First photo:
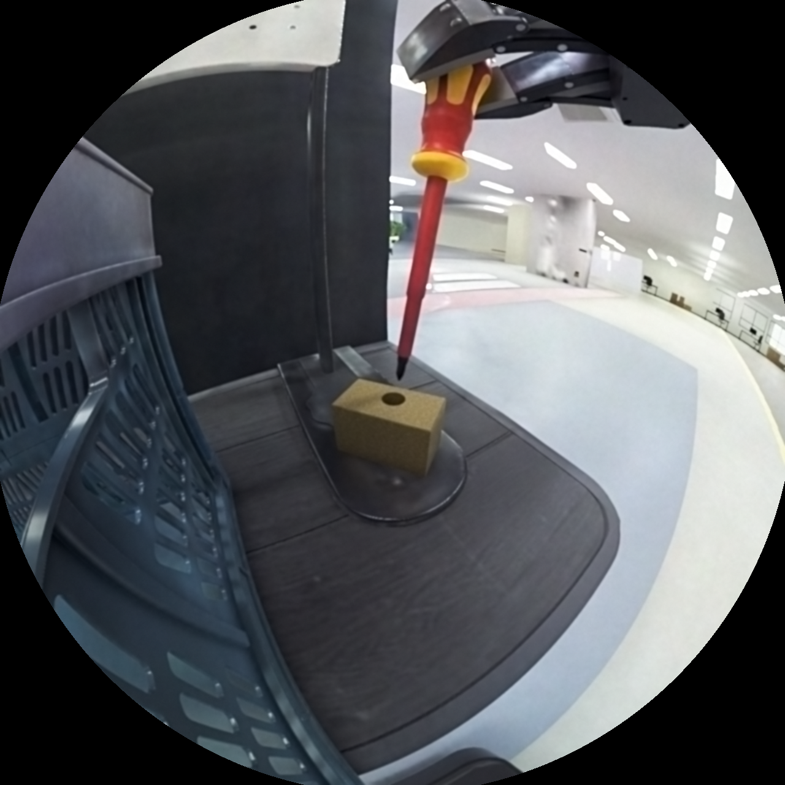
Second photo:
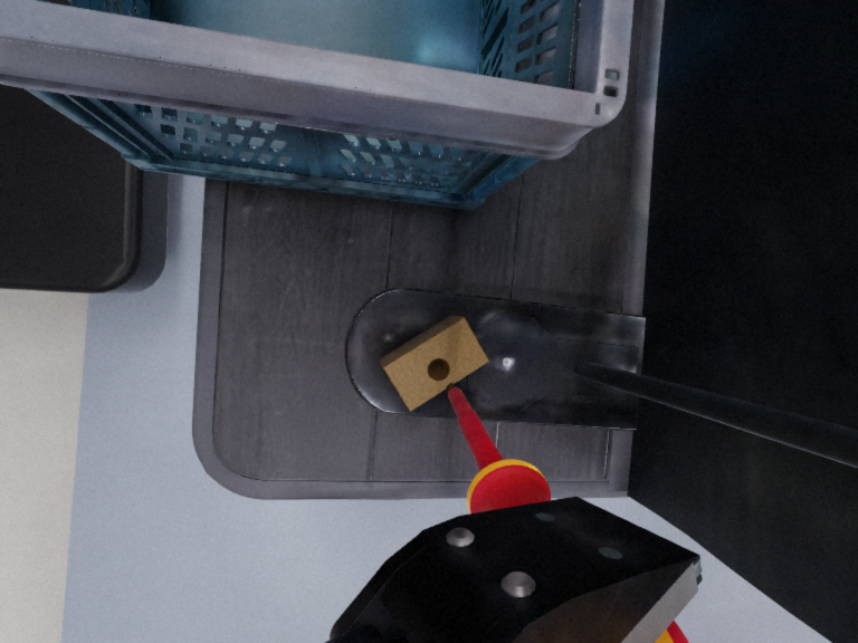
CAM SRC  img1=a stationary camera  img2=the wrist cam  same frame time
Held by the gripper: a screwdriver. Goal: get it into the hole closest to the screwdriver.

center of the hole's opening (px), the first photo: (393, 398)
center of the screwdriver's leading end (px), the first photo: (399, 380)
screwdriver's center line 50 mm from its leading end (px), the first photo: (417, 287)
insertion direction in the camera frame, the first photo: [-0.01, 0.84, 0.54]
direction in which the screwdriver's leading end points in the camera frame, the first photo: [-0.16, 0.85, 0.51]
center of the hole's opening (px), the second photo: (438, 369)
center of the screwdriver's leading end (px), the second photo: (450, 384)
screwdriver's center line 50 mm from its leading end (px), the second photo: (468, 421)
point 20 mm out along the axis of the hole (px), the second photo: (446, 375)
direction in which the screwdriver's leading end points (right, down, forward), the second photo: [-0.12, -0.19, 0.97]
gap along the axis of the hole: 0.63 cm
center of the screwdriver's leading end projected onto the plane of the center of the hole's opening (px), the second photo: (447, 382)
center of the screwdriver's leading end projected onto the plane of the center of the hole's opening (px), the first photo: (398, 390)
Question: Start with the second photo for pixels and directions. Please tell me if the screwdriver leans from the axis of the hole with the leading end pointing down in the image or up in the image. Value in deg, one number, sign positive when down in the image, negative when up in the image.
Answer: -8
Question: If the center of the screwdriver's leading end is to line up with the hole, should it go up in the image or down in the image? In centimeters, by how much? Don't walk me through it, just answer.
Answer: up, 0.73 cm
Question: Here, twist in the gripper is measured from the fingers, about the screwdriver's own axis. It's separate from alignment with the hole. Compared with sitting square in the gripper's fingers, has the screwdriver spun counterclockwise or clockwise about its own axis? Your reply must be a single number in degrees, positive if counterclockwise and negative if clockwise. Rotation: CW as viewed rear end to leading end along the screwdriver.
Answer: 23
